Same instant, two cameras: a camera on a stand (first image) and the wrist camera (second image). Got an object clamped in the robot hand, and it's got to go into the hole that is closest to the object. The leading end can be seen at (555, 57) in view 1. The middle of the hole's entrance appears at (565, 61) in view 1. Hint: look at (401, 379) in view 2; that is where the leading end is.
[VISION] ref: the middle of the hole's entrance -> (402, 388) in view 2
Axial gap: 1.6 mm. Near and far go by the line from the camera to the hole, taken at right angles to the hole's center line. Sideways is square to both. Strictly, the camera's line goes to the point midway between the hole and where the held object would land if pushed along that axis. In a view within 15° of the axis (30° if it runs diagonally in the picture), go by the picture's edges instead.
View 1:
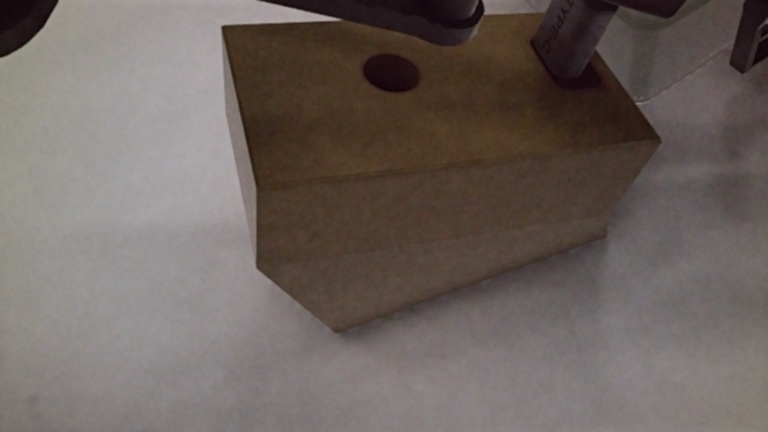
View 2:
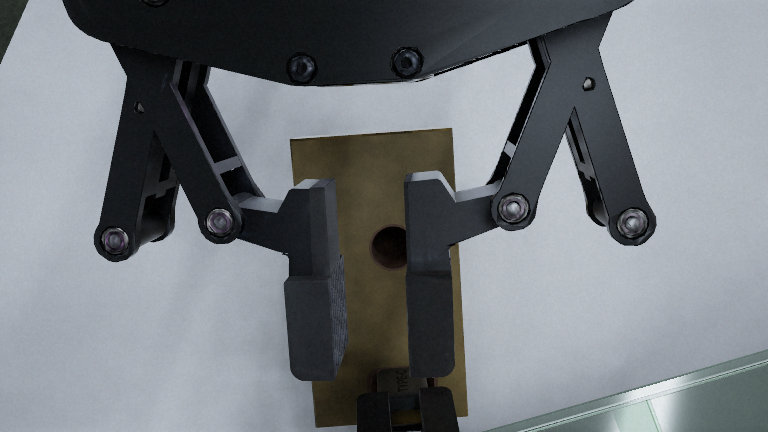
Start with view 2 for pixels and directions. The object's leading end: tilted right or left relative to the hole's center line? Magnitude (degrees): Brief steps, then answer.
Leading end at (401, 379)
20 mm back along its center line: (405, 415)
If it were straight, that would be at (404, 410)
The difference has a component of 0.0 px right
At about 4.07 px/mm, that's 0.0 / 4.07 = 0.0 mm
Its rear end leans asin(0.0 / 20) = 0° that way
So: 0°

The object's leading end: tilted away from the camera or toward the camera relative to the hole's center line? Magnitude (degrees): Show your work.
Leading end at (401, 379)
20 mm back along its center line: (405, 415)
If it were straight, that would be at (404, 410)
The difference has a component of 4.9 px away from the camera
At about 3.85 px/mm, that's 4.9 / 3.85 = 1.3 mm
Its rear end leans asin(1.3 / 20) = 4° that way, so its leading end points toward the camera
So: Toward, 4°

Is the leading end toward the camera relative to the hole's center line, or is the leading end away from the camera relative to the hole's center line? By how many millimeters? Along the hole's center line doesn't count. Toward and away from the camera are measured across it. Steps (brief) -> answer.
View 2: leading end at (401, 379), hole at (402, 388)
View 1: leading end at (555, 57), hole at (565, 61)
Let g be the gap along the axis, d the offset away from view 2's camera, and s the offset to the right in view 2
s ≈ -0.2 mm
In view 2 it looks -2.4 mm out along the axis: 0.39 g + 0.92 d = -2.4
In view 1 it looks 0.0 mm out along the axis: 0.84 g + 0.38 d + 0.39 s = 0.0
Solving: g = 1.6 mm, d = -3.3 mm
So: Toward, 3.3 mm
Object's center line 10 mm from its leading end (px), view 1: (576, 17)
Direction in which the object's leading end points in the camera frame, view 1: [-0.22, 0.62, 0.76]
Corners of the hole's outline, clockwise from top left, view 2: (369, 370), (433, 366), (435, 405), (372, 410)
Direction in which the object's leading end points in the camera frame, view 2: [-0.03, -0.21, 0.98]
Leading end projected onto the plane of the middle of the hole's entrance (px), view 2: (401, 377)
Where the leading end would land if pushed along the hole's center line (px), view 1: (553, 63)

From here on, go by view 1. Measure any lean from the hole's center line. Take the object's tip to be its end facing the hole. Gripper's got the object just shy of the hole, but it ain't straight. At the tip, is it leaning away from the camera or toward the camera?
Toward

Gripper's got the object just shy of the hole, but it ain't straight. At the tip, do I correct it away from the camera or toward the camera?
Away
